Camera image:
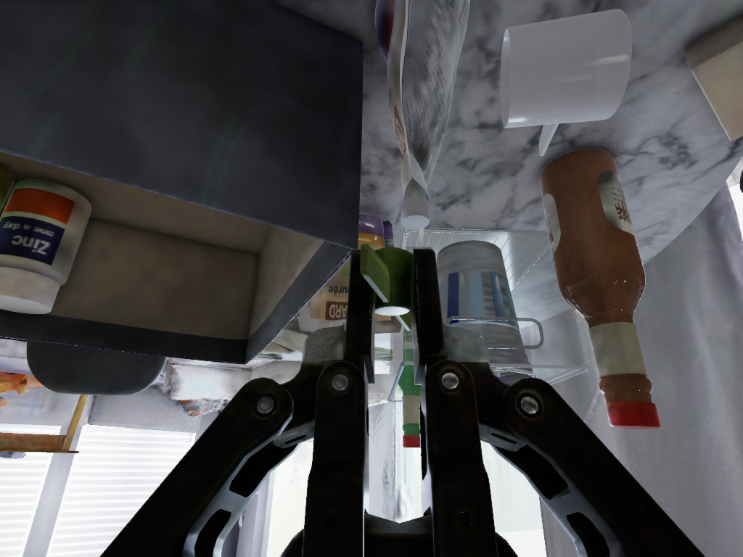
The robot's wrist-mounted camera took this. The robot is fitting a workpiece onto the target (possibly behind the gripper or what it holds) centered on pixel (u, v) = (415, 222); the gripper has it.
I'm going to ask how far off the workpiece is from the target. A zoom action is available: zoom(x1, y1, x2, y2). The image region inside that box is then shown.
zoom(330, 190, 480, 340)
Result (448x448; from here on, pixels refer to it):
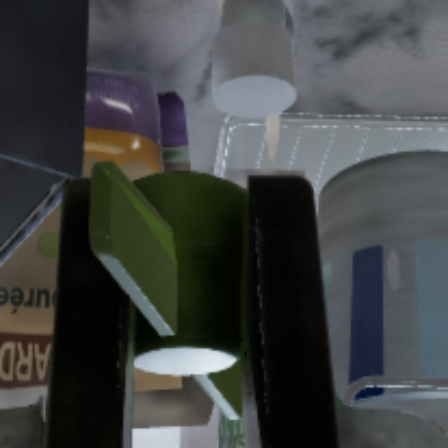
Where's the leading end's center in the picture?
(179, 193)
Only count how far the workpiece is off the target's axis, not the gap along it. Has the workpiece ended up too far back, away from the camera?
Yes
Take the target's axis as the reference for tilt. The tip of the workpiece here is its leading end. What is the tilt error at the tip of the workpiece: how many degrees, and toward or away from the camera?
2° toward the camera
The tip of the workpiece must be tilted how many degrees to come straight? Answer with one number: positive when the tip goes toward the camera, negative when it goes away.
-2°
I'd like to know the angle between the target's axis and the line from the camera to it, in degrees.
59°
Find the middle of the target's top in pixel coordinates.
(254, 97)
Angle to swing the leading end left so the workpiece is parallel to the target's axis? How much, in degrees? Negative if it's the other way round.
-1
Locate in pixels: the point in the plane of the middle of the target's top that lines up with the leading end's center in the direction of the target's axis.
(180, 113)
